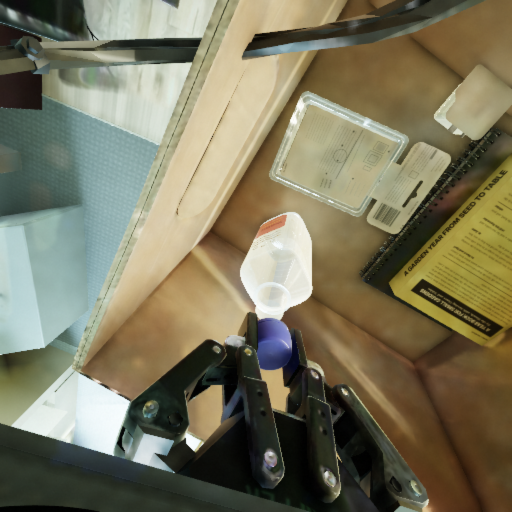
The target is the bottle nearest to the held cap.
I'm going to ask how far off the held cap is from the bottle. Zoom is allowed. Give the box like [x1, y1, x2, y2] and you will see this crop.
[220, 280, 330, 390]
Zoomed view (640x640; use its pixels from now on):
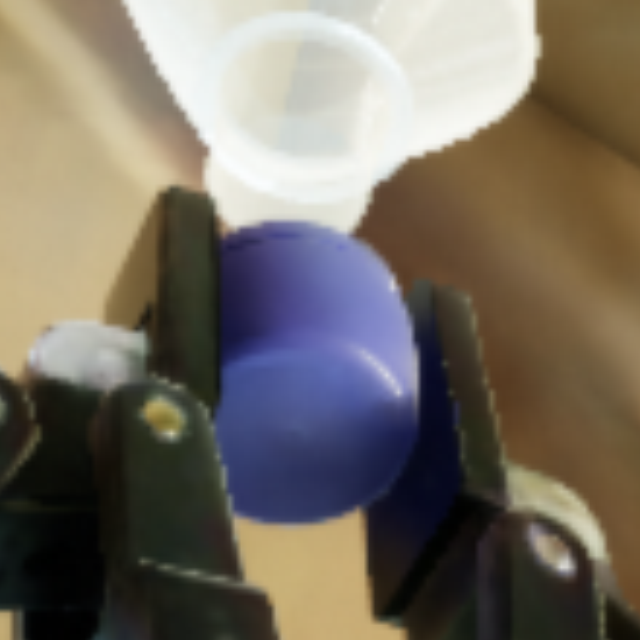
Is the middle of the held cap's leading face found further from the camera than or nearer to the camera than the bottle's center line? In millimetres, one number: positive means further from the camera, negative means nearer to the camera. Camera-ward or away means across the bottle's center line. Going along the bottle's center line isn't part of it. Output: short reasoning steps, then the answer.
Leading end at (284, 312), bottle at (286, 184)
Gap along the axis ≈ 26.6 mm
Pushed straight on, it lands at (309, 183)
Its miss has a component of 6.1 px nearer to the camera
Scale that way ≈ 5.78 px/mm
Offset = 6.1 / 5.78 = 1.1 mm
Final answer: -1.1
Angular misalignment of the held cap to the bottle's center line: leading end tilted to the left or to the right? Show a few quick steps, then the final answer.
Leading end at (284, 312)
20 mm back along its center line: (290, 427)
If it were straight, that would be at (262, 431)
The difference has a component of 27.3 px to the right
At about 8.87 px/mm, that's 27.3 / 8.87 = 3.1 mm
Its tail end leans asin(3.1 / 20) = 9° that way, so its leading end points to the left
Final answer: Left
